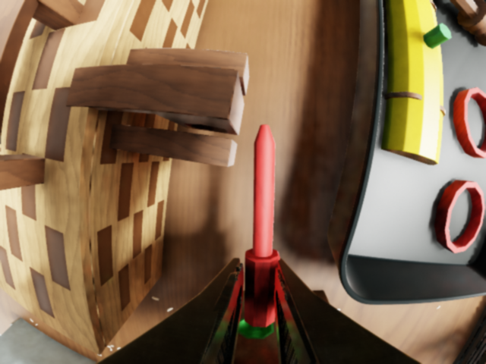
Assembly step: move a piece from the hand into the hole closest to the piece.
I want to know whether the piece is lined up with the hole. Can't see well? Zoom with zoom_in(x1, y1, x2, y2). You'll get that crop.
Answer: zoom_in(140, 184, 320, 364)
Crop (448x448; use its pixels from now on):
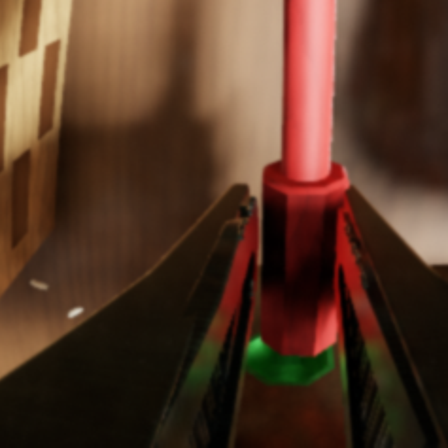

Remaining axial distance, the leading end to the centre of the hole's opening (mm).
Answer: 7.2 mm

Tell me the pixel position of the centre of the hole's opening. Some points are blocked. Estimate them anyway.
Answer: (287, 355)

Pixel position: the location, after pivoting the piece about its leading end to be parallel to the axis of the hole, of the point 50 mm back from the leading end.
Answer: (312, 89)

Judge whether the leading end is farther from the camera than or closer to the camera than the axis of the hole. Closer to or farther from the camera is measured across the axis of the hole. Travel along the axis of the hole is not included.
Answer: closer

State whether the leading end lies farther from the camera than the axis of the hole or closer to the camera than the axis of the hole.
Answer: closer

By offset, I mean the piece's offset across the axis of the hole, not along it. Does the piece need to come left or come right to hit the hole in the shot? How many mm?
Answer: Left, 1.8 mm

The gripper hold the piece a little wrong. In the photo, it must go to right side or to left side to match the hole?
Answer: Left side

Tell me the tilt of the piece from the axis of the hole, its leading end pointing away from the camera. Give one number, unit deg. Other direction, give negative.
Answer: 1

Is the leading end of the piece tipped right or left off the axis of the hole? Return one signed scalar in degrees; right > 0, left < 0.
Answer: 1

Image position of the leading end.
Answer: (297, 335)
